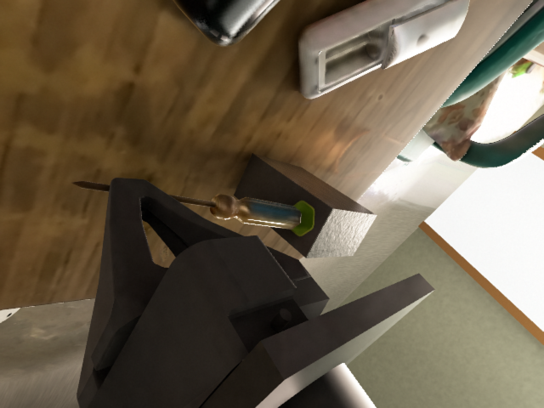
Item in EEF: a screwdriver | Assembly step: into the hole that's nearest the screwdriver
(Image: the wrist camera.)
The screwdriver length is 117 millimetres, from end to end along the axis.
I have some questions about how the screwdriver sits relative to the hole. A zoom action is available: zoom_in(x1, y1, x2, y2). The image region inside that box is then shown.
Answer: zoom_in(210, 150, 320, 260)
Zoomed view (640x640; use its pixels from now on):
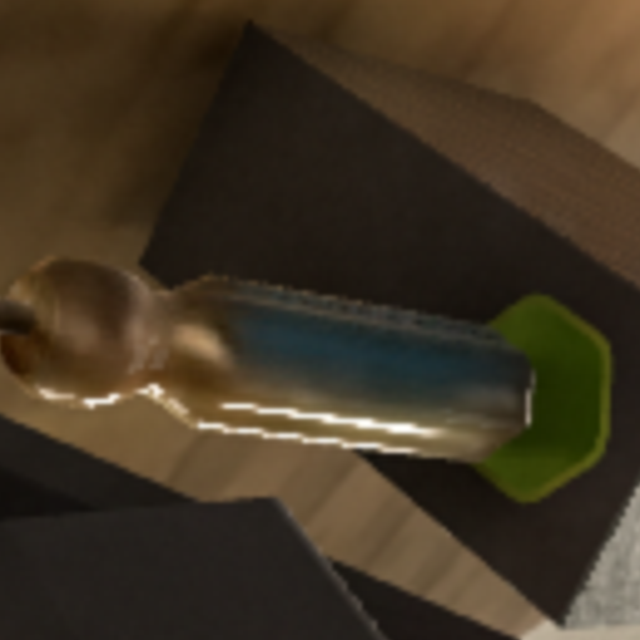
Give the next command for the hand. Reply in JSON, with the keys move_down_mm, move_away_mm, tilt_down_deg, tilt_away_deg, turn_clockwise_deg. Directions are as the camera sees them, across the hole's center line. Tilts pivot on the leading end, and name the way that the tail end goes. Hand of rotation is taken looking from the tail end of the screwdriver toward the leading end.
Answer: {"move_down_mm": -0.2, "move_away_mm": -1.7, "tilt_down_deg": 2, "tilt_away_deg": -8, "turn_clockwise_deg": 0}
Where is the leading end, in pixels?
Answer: [504, 397]
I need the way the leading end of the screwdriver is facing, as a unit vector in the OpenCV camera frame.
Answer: [0.75, 0.14, 0.64]
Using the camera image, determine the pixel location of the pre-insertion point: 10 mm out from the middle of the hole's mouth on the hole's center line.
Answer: [469, 392]
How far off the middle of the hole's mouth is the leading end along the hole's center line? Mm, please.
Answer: 2.2 mm
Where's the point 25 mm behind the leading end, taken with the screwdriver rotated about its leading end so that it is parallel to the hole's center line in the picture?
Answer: [338, 381]
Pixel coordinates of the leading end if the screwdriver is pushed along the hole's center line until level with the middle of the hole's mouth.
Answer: [517, 398]
